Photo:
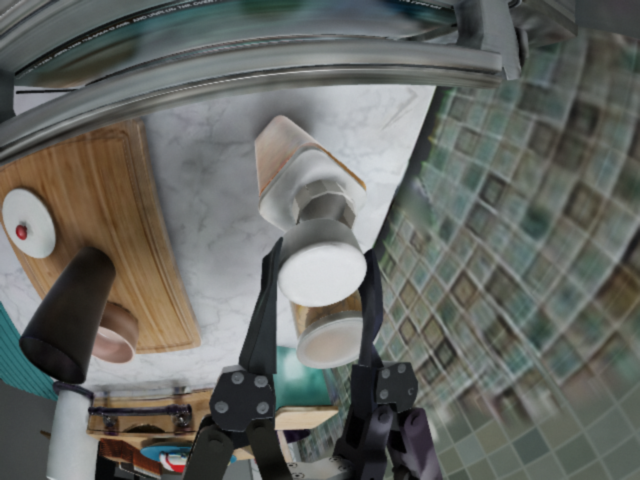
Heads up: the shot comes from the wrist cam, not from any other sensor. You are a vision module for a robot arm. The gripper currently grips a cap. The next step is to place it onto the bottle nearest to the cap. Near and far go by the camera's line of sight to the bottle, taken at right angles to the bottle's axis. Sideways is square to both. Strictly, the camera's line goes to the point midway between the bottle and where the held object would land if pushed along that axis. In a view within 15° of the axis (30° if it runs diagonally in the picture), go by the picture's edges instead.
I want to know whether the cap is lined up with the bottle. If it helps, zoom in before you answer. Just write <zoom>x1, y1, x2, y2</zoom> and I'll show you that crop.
<zoom>200, 140, 410, 350</zoom>
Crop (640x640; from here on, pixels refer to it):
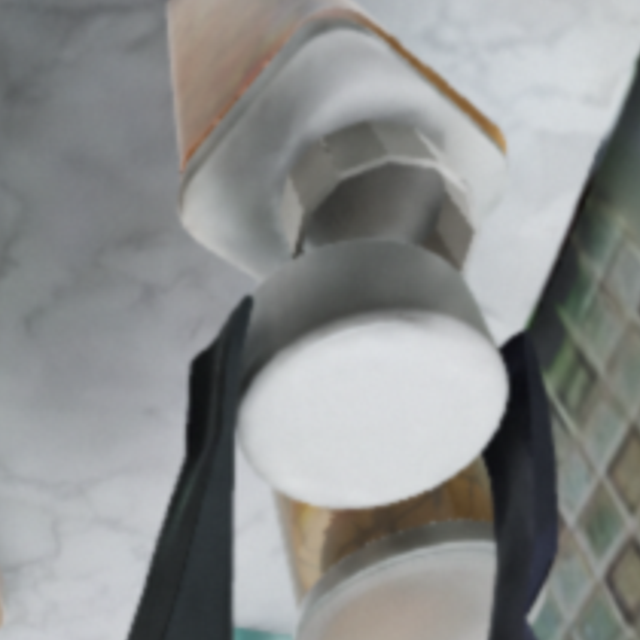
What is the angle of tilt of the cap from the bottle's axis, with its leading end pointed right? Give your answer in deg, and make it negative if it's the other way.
+4
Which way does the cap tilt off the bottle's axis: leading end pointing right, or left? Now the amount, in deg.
4° right
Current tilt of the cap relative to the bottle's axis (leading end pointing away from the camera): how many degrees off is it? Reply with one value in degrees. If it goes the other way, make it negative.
-2
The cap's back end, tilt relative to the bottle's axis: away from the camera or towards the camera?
away
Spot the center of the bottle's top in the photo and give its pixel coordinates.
(389, 244)
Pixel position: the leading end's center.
(353, 340)
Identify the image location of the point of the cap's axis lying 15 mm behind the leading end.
(370, 403)
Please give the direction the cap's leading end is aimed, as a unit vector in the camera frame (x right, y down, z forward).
[-0.19, -0.61, 0.77]
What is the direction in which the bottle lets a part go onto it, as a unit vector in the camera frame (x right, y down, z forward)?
[-0.24, -0.55, 0.80]
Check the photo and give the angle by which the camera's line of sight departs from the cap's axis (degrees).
42
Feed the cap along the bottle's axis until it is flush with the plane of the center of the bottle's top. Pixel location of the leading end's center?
(325, 268)
